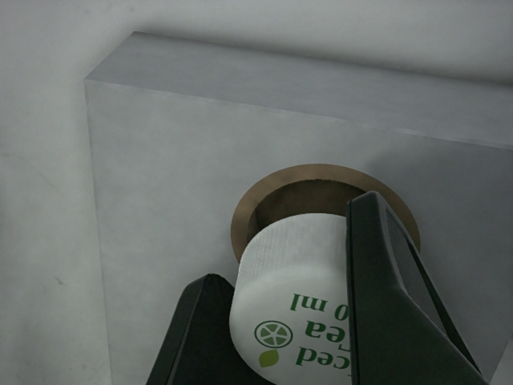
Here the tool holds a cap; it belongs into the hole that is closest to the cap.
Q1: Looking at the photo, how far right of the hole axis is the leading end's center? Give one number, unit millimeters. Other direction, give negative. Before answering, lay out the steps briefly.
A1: Leading end at x=319, y=279, hole at x=322, y=245
Gap along the axis ≈ 10.4 mm
Pushed straight in, it lands at x=325, y=245
Its miss has a component of 2.2 px right
Scale that way ≈ 4.97 px/mm
Offset = 2.2 / 4.97 = 0.4 mm
Final answer: 0.4

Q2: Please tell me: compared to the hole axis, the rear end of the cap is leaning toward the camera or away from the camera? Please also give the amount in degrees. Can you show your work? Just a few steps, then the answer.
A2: Leading end at x=319, y=279
10 mm back along its center line: x=317, y=317
If it were straight, that would be at x=313, y=317
The difference has a component of 0.6 px toward the camera
At about 4.1 px/mm, that's 0.6 / 4.1 = 0.1 mm
Its rear end leans asin(0.1 / 10) = 1° that way, so its leading end points away from the camera
Final answer: Toward, 1 degree

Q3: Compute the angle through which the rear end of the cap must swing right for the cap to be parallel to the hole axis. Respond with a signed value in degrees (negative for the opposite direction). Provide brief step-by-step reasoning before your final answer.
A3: Leading end at x=319, y=279
10 mm back along its center line: x=317, y=317
If it were straight, that would be at x=313, y=317
The difference has a component of 3.5 px right
At about 5.76 px/mm, that's 3.5 / 5.76 = 0.6 mm
Its rear end leans asin(0.6 / 10) = 3° that way, so its leading end points left
Final answer: -3

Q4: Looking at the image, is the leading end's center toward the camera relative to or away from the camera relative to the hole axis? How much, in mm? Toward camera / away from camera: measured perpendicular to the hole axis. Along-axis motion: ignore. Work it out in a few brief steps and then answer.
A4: Leading end at x=319, y=279, hole at x=322, y=245
Gap along the axis ≈ 10.4 mm
Pushed straight in, it lands at x=325, y=245
Its miss has a component of 0.4 px toward the camera
Scale that way ≈ 3.87 px/mm
Offset = 0.4 / 3.87 = 0.1 mm
Final answer: Toward, 0.1 mm
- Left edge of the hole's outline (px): x=246, y=232
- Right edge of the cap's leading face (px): x=401, y=290
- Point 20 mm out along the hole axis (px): x=311, y=315
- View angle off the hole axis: 39 degrees
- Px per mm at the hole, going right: 5.0
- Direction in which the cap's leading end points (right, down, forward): [0.13, -0.54, 0.83]
